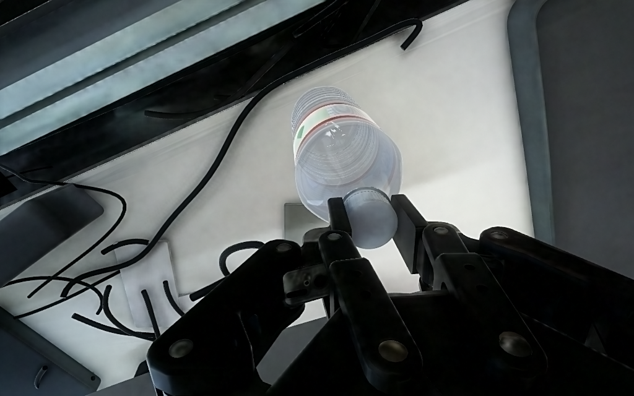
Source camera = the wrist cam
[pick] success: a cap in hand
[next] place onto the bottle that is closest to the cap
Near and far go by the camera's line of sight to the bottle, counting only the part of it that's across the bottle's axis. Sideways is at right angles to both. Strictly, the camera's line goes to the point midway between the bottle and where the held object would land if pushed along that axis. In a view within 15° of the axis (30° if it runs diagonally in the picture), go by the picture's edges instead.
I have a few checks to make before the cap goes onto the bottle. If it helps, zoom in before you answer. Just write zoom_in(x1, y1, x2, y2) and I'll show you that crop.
zoom_in(300, 160, 400, 260)
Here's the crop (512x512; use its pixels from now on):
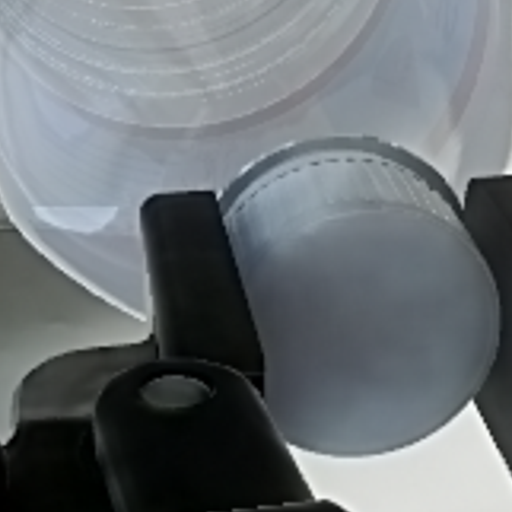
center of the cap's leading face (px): [331, 264]
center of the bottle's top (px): [309, 210]
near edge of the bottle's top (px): [267, 114]
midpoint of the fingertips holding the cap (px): [335, 274]
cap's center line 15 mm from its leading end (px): [359, 330]
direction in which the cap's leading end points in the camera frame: [-0.04, -0.36, 0.93]
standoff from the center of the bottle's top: 9 mm
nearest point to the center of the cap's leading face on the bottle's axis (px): [326, 250]
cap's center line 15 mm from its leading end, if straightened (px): [365, 344]
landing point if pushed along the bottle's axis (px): [313, 224]

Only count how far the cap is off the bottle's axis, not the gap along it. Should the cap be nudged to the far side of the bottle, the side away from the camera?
No

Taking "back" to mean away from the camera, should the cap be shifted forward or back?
forward

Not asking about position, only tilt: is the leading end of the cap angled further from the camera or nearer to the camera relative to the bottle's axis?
further
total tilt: 6 degrees
